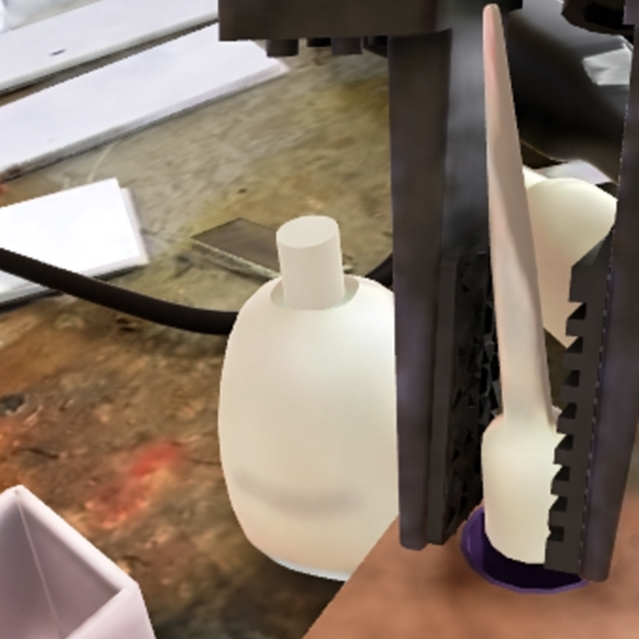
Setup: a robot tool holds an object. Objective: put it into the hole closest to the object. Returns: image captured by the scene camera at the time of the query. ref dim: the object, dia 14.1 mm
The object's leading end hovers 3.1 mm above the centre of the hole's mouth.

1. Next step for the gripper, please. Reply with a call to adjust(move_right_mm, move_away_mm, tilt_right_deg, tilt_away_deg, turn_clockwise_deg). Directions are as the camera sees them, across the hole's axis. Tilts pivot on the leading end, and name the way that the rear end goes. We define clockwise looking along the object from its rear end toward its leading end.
adjust(-0.1, 0.0, 3, 5, 0)
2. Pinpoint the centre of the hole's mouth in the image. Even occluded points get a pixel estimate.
(538, 539)
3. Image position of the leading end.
(539, 524)
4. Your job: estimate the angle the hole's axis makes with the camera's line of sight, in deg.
45.1°
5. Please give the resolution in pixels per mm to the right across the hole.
7.6
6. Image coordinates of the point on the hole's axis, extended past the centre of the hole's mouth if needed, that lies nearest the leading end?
(538, 524)
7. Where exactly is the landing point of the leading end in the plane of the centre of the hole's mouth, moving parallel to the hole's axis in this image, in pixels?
(539, 539)
